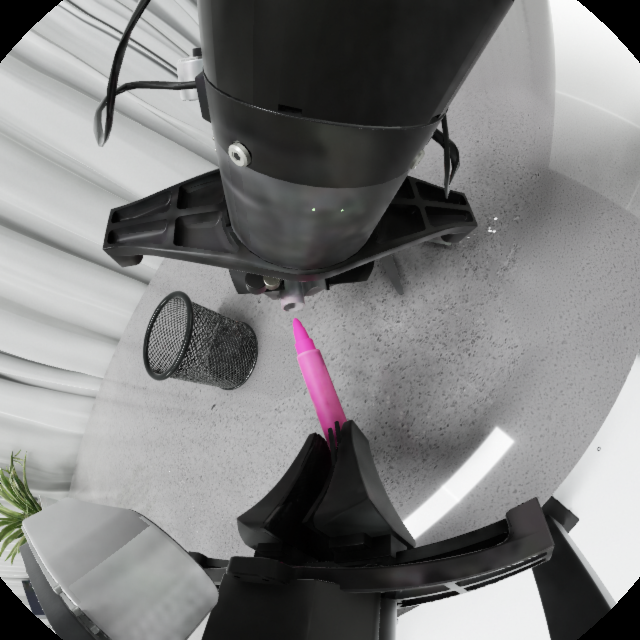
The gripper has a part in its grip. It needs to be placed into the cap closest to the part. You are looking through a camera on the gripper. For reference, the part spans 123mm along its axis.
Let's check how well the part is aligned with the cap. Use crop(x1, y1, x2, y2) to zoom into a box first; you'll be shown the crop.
crop(240, 270, 340, 370)
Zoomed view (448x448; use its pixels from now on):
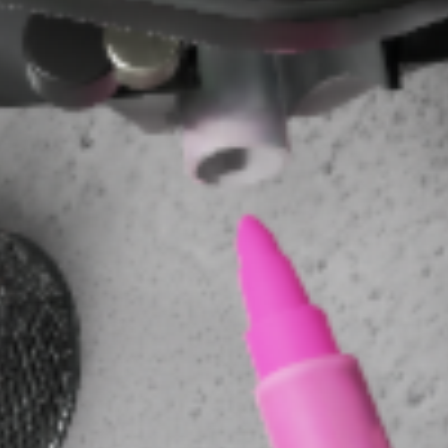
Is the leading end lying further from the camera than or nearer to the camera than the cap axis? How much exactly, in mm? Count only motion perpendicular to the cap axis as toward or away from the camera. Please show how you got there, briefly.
Leading end at (245, 216), cap at (238, 167)
Gap along the axis ≈ 5.9 mm
Pushed straight in, it lands at (240, 178)
Its miss has a component of 11.7 px further from the camera
Scale that way ≈ 2.96 px/mm
Offset = 11.7 / 2.96 = 4.0 mm
Final answer: further, 4.0 mm
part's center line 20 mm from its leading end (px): (291, 343)
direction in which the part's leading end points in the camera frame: [-0.34, -0.87, 0.37]
